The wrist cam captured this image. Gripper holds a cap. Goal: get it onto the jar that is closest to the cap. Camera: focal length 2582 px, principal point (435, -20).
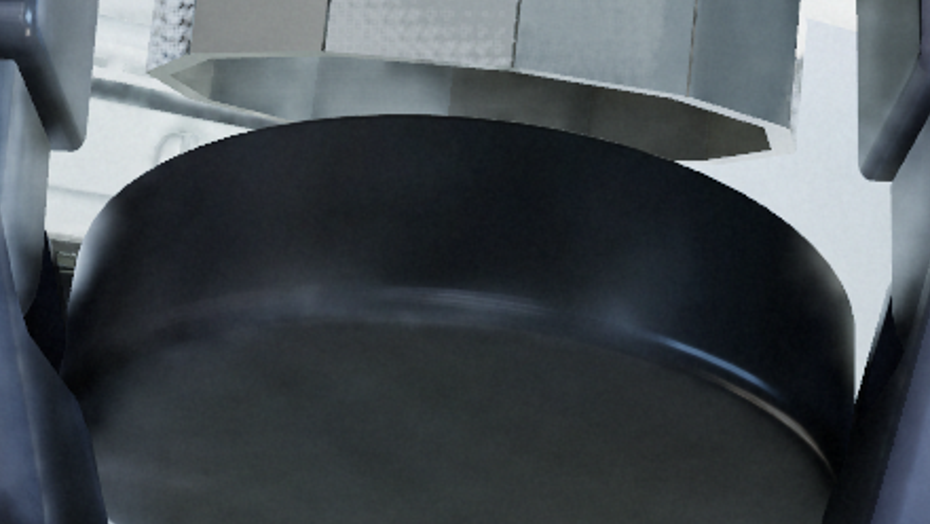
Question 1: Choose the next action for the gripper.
Tilt the cap's tail end 24° away from the viewer, pivoting on its leading end. Shift the cap 0.8 mm to the left and 1.9 mm away from the viewer. Then guide it straight on.
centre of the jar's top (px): (472, 113)
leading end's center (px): (463, 315)
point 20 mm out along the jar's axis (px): (434, 454)
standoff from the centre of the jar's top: 12.0 mm
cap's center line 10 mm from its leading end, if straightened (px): (443, 491)
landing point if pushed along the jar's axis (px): (486, 110)
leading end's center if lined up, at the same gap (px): (450, 315)
